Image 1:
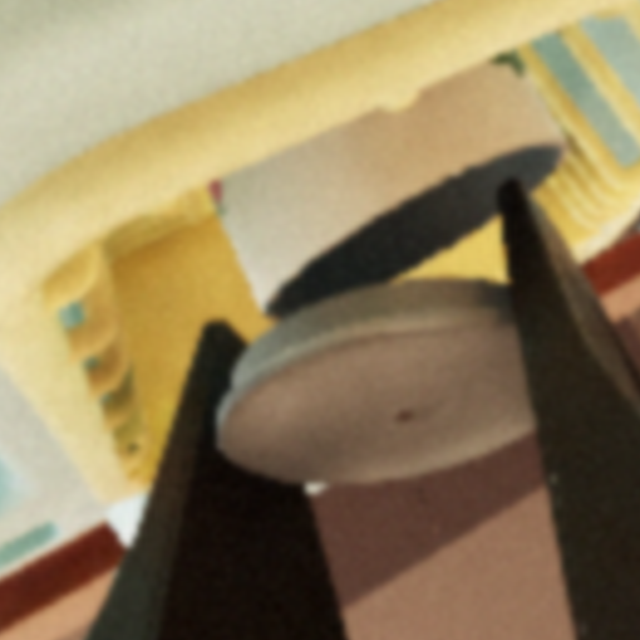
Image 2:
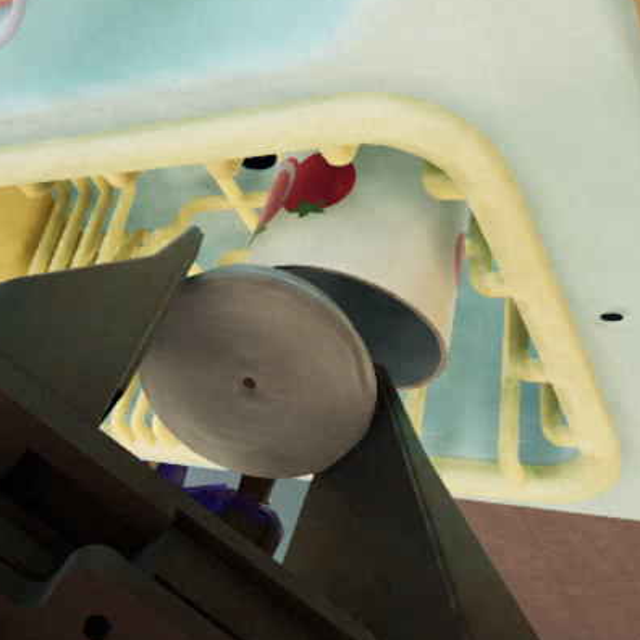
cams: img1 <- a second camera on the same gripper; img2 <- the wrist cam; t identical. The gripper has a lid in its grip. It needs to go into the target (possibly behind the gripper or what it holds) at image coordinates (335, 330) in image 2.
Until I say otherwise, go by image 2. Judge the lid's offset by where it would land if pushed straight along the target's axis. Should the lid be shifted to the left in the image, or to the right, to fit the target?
It should be shifted to the right.
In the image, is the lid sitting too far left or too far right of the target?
Left
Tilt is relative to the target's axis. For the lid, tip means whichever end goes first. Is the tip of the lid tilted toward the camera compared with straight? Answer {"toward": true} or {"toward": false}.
{"toward": false}
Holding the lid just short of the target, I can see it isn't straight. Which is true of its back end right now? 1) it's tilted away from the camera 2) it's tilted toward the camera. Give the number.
2
